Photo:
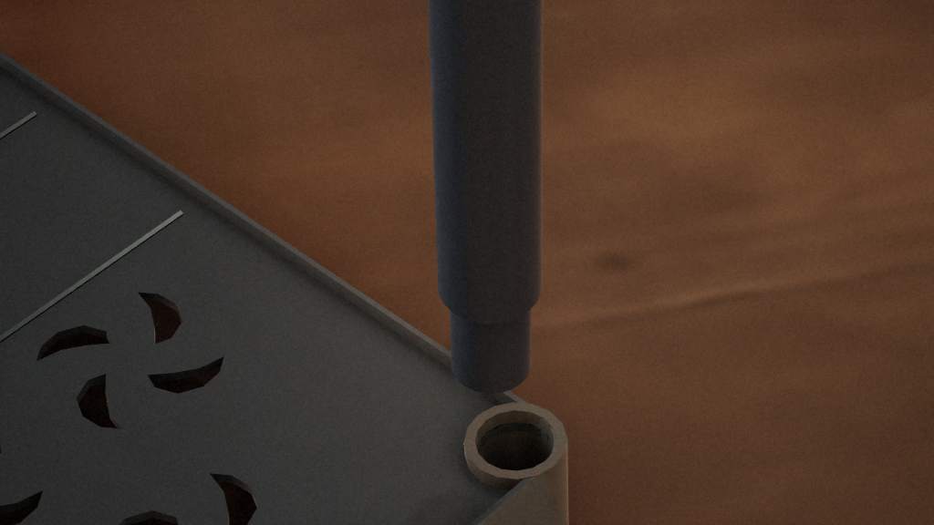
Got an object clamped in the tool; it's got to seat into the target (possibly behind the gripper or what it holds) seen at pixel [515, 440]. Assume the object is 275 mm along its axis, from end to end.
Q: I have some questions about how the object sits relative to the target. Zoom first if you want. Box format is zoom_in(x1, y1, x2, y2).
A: zoom_in(260, 65, 720, 525)
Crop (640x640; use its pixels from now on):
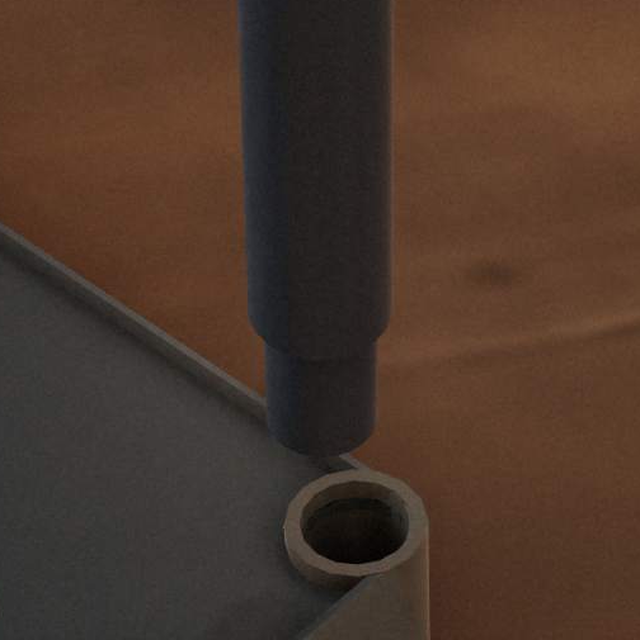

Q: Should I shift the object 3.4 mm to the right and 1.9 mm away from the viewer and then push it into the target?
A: No. Tilt the object's top 2° away from the viewer, pivoting on its lower end. Then make that move, and slide it straight in.
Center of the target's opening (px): (356, 522)
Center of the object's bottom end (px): (322, 415)
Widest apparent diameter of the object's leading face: 111 px
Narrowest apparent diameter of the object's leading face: 83 px
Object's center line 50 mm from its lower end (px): (316, 95)
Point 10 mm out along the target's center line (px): (354, 463)
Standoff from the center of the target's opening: 20.2 mm
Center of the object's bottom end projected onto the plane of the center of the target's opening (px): (326, 535)
